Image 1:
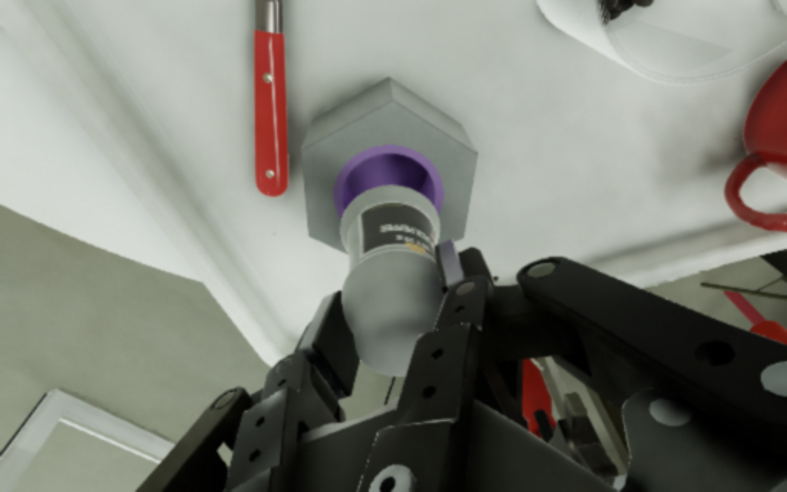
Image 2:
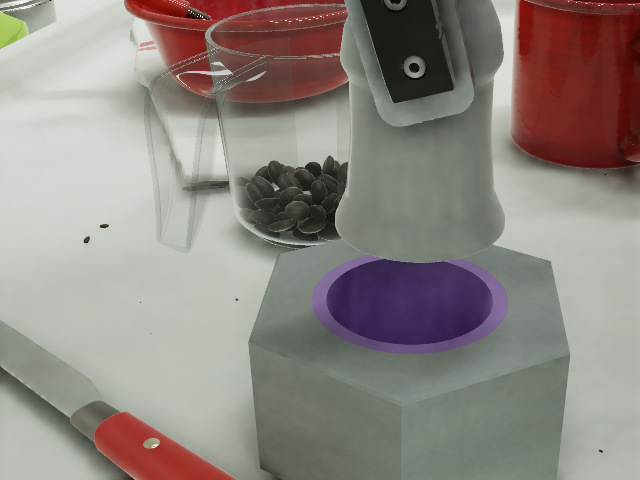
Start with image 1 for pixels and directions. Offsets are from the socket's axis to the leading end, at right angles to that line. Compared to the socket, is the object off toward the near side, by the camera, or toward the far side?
Toward the far side, 3.1 mm.
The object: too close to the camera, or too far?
Too far
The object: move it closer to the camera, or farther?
Closer
